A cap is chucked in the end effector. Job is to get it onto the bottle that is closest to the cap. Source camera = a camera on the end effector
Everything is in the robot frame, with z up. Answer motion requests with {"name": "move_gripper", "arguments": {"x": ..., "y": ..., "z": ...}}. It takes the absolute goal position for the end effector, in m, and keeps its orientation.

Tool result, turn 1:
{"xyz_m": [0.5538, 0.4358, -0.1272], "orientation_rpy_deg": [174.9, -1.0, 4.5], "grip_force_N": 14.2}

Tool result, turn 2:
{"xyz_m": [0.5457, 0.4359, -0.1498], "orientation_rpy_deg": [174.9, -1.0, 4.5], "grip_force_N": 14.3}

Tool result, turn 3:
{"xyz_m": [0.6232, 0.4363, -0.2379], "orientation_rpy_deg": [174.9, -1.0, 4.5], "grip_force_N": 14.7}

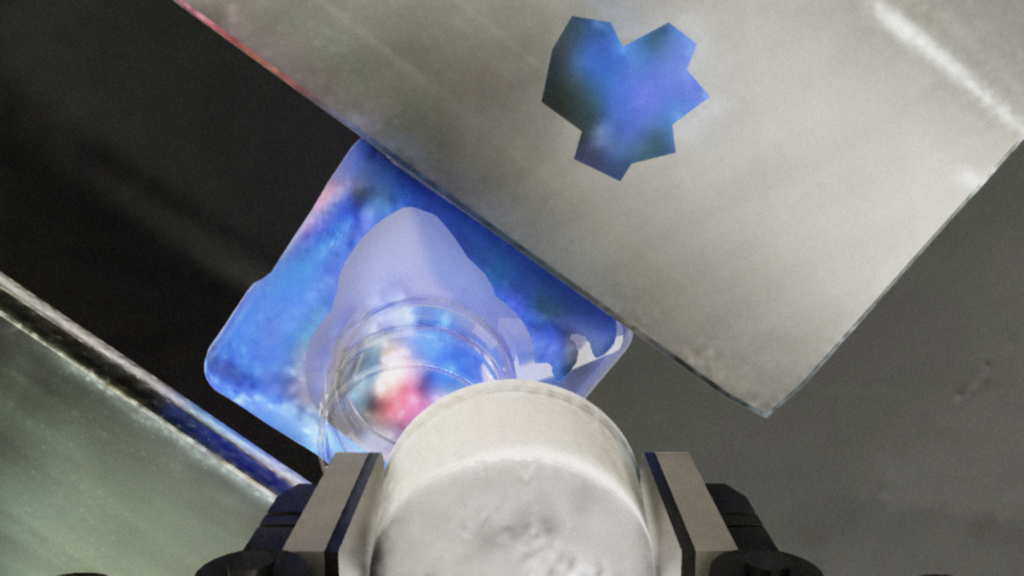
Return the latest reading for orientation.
[174.9, -1.0, 4.5]

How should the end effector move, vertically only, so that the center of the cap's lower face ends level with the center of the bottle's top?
{"name": "move_gripper", "arguments": {"x": 0.6232, "y": 0.4363, "z": -0.2574}}

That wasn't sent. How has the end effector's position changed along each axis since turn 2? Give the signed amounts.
[0.0775, 0.0004, -0.0881]
